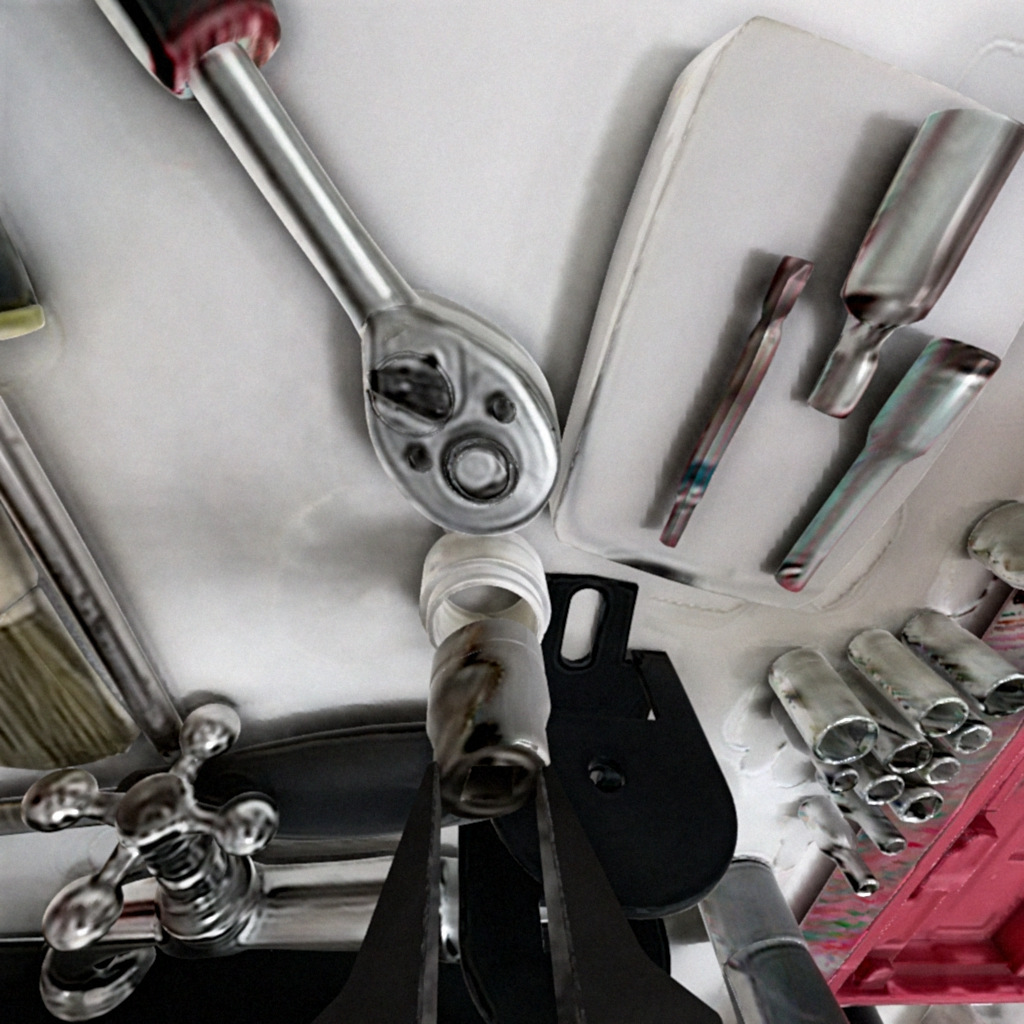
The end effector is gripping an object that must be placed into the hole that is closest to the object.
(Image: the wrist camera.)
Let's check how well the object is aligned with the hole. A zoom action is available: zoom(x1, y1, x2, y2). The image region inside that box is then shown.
zoom(240, 390, 650, 800)
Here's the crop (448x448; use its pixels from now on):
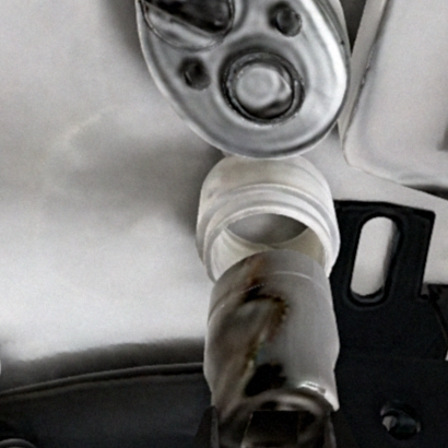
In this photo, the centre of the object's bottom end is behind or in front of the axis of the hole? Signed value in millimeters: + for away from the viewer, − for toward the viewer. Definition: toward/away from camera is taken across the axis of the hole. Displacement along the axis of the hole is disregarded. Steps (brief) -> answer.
Leading end at (267, 294), hole at (268, 260)
Gap along the axis ≈ 14.9 mm
Pushed straight in, it lands at (264, 240)
Its miss has a component of 20.7 px toward the viewer
Scale that way ≈ 4.45 px/mm
Offset = 20.7 / 4.45 = 4.7 mm
So: -4.7
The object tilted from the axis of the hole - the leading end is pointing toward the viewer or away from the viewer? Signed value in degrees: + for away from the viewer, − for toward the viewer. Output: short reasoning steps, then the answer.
If it were straight, the object would be seen about 40° from end-on
It's seen about 44° from end-on
Its back end leans 44 - 40 = 4° away from the viewer, so its leading end points toward the viewer
So: -4
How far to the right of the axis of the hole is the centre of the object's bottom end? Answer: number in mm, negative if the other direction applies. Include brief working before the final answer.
Leading end at (267, 294), hole at (268, 260)
Gap along the axis ≈ 14.9 mm
Pushed straight in, it lands at (264, 240)
Its miss has a component of 2.4 px to the left
Scale that way ≈ 5.44 px/mm
Offset = 2.4 / 5.44 = 0.4 mm
So: -0.4
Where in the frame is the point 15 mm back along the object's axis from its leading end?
(271, 373)
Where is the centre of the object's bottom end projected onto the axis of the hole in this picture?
(271, 316)
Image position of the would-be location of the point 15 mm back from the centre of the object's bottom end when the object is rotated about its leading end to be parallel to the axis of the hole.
(271, 367)
